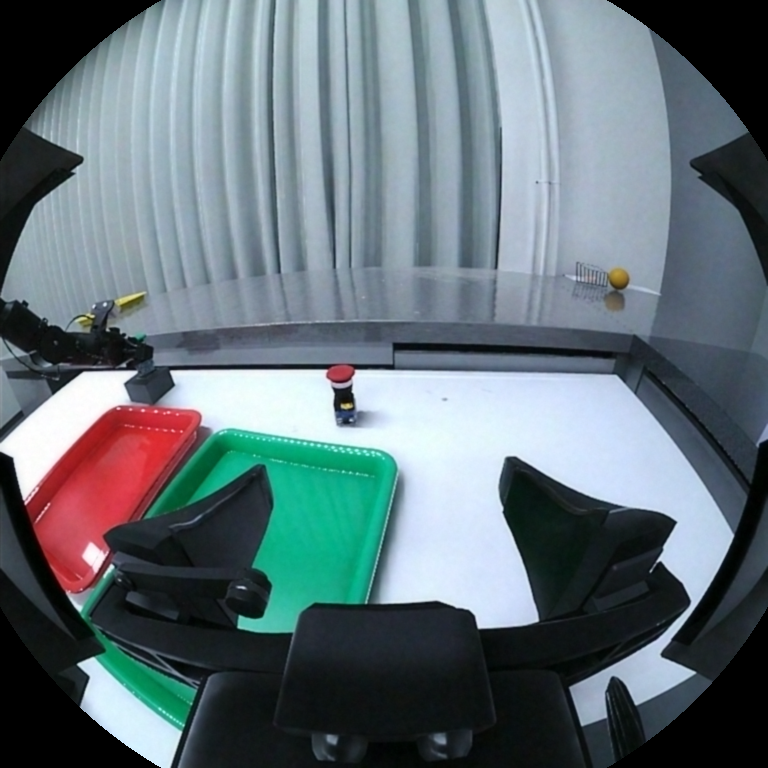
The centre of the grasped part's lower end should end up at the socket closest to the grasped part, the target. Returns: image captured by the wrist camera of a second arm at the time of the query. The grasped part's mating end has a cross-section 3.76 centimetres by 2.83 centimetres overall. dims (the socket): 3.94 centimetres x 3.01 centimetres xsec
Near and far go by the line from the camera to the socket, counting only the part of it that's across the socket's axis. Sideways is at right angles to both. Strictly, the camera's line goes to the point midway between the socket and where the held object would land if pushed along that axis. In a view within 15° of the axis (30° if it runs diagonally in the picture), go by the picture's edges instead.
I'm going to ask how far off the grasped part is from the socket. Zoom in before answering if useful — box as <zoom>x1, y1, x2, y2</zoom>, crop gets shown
<zoom>100, 310, 200, 410</zoom>
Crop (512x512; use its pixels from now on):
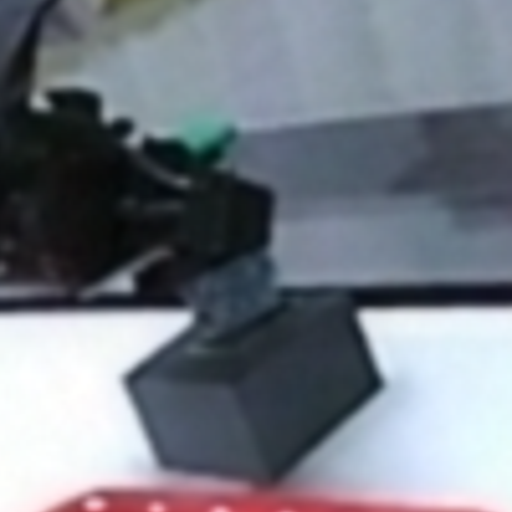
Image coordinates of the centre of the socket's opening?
[245, 325]
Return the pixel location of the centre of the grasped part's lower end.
[235, 312]
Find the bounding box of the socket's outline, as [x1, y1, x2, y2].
[192, 300, 298, 351]
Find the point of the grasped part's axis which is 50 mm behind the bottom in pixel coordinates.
[205, 194]
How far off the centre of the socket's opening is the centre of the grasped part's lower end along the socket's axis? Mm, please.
3.9 mm
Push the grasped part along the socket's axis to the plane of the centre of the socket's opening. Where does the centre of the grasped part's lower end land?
[238, 321]
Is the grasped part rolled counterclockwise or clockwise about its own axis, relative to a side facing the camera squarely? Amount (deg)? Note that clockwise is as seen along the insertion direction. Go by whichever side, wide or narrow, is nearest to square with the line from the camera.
counterclockwise, 21.5°
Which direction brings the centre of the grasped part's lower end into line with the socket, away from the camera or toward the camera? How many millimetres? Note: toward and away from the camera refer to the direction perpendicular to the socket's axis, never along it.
Can't tell exactly from this view: probably between 20.0 mm toward and 7.0 mm away. A closer look or another angle would help.
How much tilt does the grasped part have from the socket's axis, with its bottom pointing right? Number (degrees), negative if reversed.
-5.8
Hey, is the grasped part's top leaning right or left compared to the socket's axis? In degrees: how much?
right, 5.8°
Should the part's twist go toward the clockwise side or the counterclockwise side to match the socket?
counterclockwise
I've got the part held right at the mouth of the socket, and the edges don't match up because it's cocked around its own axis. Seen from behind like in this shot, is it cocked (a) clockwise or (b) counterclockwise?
a
